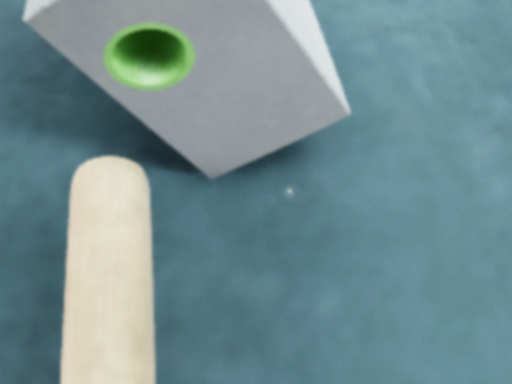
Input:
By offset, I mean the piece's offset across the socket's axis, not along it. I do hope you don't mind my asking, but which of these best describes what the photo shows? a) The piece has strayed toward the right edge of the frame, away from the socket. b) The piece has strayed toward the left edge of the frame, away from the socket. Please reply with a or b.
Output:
b
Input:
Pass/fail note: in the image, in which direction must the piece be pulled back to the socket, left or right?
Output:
Right
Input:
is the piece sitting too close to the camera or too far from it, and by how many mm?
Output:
too far from the camera, 1.2 mm
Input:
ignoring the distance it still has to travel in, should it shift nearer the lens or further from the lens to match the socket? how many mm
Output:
nearer the lens, 1.2 mm
